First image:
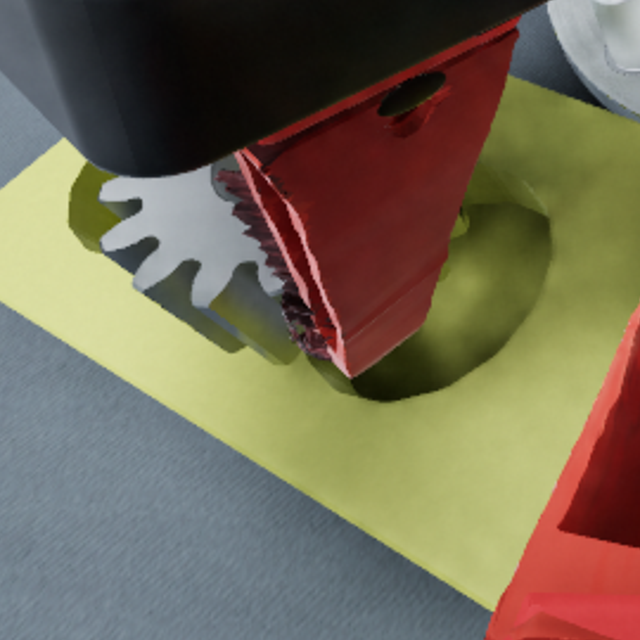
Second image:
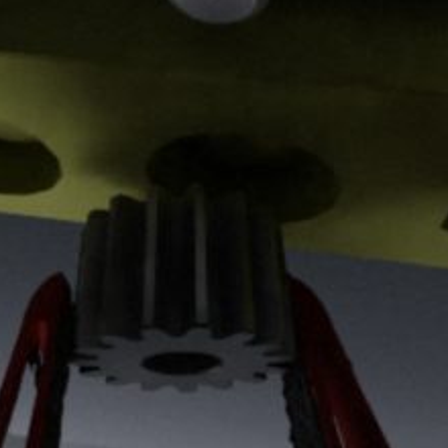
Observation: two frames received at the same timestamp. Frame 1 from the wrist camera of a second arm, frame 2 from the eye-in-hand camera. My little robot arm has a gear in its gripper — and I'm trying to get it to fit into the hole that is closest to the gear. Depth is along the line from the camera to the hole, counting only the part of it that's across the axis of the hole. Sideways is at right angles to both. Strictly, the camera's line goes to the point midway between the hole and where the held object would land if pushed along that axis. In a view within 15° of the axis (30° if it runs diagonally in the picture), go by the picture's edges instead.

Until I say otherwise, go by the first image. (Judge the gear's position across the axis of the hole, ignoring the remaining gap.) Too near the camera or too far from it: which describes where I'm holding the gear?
Too far from it.
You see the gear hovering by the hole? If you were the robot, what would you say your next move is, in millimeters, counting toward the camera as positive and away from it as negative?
+11 mm
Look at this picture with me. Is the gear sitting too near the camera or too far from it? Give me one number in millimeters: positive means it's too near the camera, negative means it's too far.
-11 mm
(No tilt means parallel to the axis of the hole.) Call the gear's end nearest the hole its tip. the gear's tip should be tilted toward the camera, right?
yes
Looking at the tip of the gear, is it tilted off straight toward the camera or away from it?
Away
